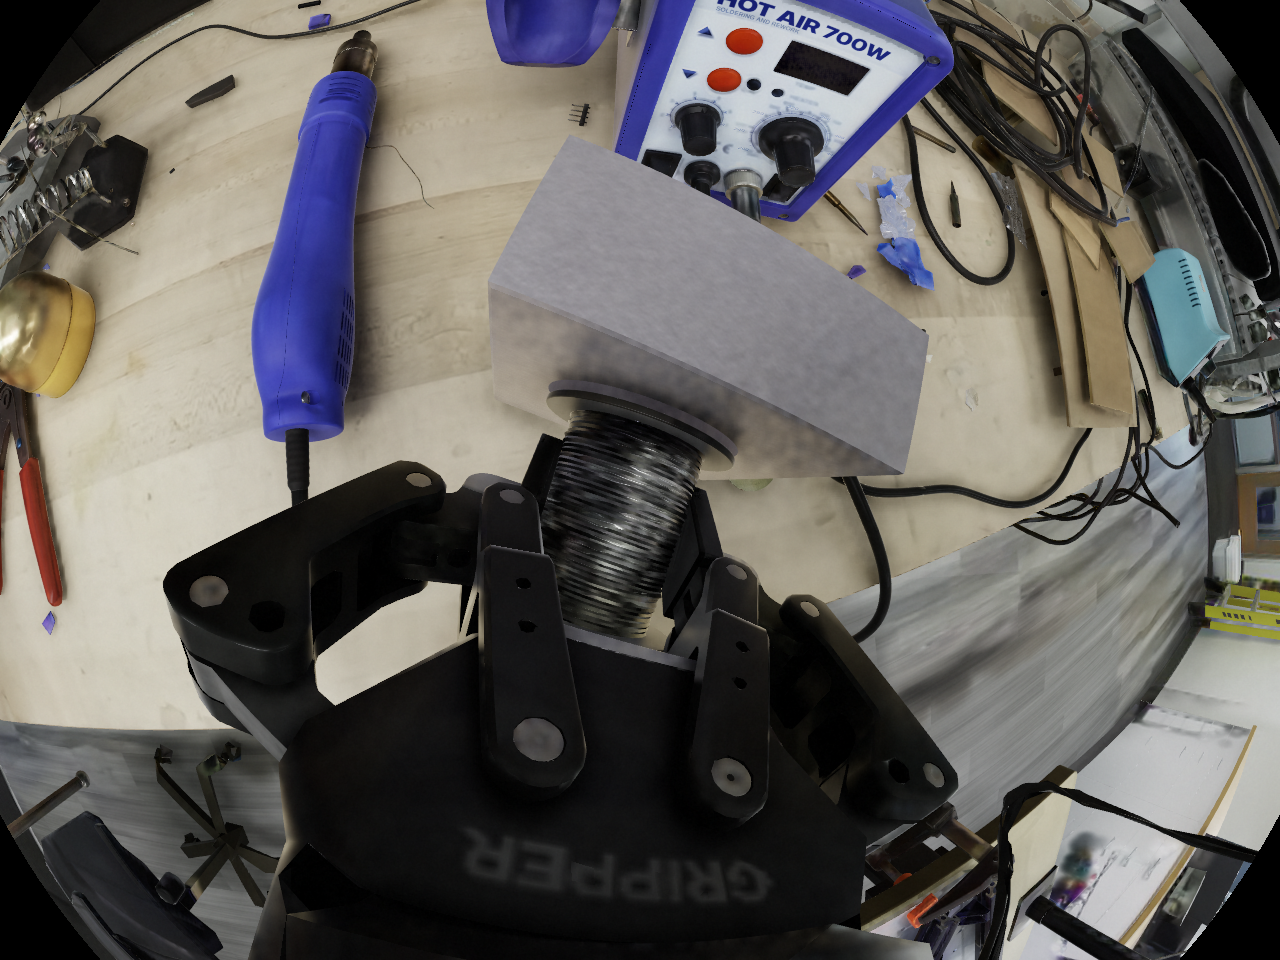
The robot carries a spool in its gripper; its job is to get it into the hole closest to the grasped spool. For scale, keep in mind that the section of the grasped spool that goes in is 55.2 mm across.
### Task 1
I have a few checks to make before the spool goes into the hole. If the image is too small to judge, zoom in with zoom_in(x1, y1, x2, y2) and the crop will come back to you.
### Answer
zoom_in(470, 230, 910, 670)
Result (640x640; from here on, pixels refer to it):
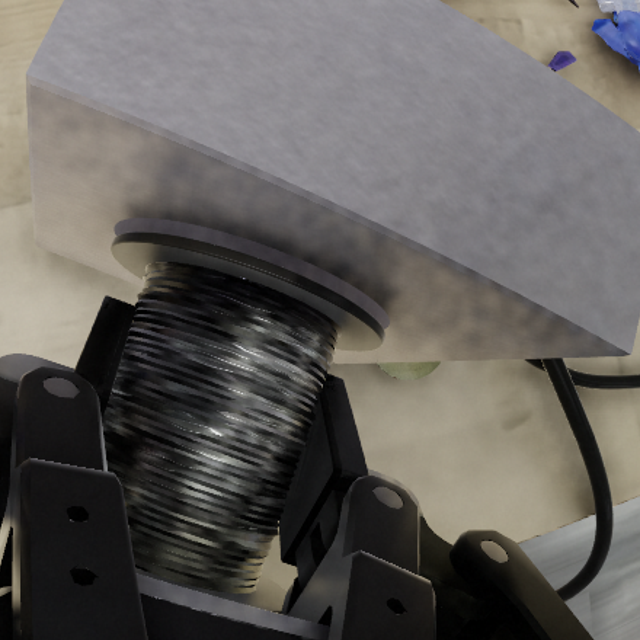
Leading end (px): [248, 291]
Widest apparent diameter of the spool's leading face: 288 px
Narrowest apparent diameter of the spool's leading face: 60 px
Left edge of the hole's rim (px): [114, 233]
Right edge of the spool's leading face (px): [381, 340]
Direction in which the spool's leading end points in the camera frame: [0.33, -0.94, 0.11]
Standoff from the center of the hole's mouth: 0.0036 m
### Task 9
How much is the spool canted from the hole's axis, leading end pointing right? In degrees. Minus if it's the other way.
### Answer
0
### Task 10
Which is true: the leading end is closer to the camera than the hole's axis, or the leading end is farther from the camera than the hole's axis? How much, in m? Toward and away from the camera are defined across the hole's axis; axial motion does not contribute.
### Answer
0.0063 m closer
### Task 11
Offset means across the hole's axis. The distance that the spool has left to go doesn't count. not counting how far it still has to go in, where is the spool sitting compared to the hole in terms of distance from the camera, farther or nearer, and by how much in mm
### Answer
nearer, 6.3 mm
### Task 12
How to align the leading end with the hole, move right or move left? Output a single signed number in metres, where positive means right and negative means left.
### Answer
-0.0003
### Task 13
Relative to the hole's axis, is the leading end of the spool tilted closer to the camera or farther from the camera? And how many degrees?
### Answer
0°
